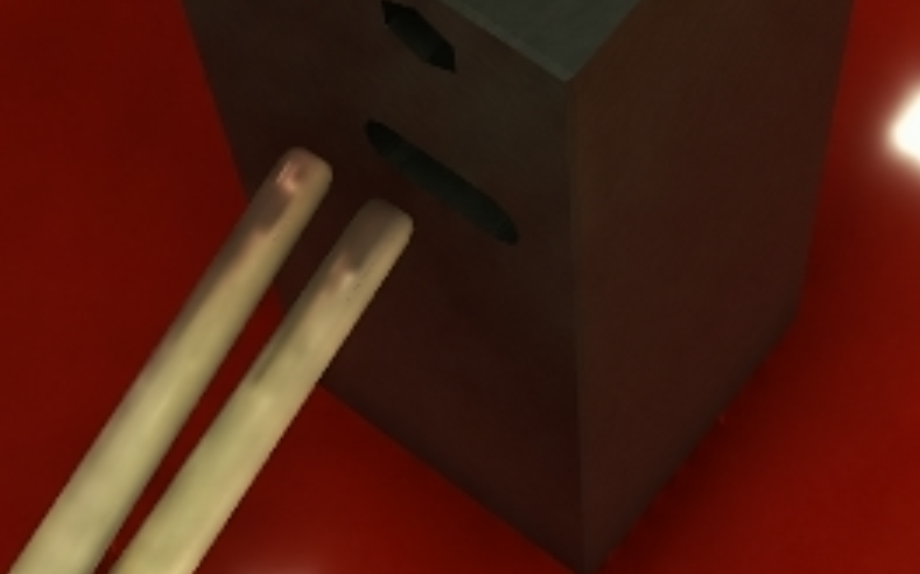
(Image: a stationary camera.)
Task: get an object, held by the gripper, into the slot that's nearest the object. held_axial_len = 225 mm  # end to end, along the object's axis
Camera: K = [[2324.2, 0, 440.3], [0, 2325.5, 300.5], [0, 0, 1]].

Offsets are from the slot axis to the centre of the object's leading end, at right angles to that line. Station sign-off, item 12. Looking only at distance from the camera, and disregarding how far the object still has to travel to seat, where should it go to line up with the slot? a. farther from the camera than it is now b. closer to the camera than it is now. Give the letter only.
b
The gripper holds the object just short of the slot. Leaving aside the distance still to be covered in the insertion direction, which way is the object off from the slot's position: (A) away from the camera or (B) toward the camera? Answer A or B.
A
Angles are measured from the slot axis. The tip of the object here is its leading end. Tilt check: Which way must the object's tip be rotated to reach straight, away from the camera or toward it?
The tip must be rotated 16.3° away from the camera.
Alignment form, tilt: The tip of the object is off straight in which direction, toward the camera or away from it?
The tip is off straight by 16.3° toward the camera.
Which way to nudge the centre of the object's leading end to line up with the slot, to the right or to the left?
Right
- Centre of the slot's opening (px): (441, 182)
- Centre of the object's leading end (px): (355, 181)
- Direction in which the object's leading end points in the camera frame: [0.54, -0.84, -0.01]
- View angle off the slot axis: 71.8°
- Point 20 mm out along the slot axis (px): (247, 406)
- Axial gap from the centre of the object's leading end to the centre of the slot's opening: 3.0 mm
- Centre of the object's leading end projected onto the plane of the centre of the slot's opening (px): (383, 149)
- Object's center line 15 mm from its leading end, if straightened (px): (210, 345)
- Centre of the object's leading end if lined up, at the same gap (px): (413, 215)
